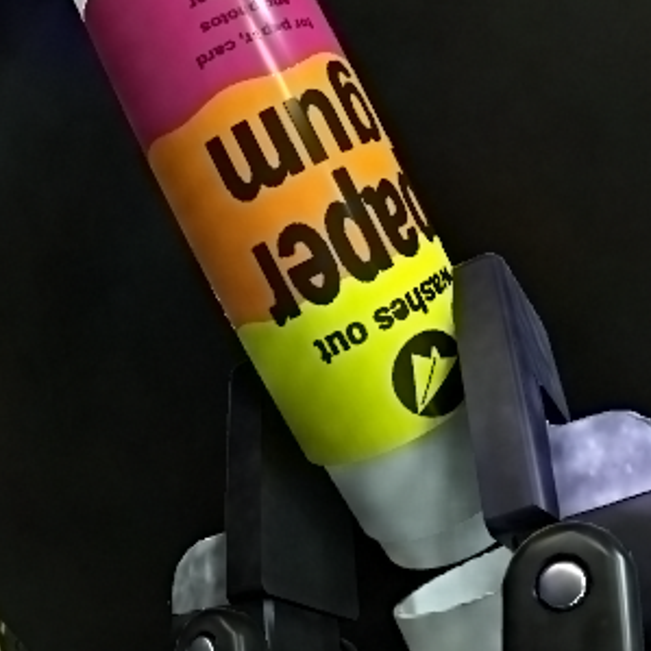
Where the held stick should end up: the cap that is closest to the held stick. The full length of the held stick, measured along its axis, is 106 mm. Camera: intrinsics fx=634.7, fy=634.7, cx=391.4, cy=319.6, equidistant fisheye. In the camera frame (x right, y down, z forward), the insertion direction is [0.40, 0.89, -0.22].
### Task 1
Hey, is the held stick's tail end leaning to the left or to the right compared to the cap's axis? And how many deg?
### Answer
left, 3°
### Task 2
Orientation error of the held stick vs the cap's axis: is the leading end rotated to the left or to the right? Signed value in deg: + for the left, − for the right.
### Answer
-3
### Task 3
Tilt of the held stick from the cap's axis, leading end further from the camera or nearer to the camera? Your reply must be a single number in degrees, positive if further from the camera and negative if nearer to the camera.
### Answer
+23
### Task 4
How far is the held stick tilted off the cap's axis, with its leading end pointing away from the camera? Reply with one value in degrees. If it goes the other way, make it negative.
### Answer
+23
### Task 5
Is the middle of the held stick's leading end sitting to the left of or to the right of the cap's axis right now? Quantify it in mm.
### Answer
right, 0.1 mm
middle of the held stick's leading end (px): (459, 517)
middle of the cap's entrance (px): (483, 572)
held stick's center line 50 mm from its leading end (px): (301, 215)
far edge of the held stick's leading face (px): (443, 486)
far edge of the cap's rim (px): (476, 558)
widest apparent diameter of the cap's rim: 183 px
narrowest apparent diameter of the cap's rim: 36 px
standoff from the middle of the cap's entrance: 9.6 mm
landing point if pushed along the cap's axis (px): (484, 573)
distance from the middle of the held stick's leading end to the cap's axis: 0.6 mm
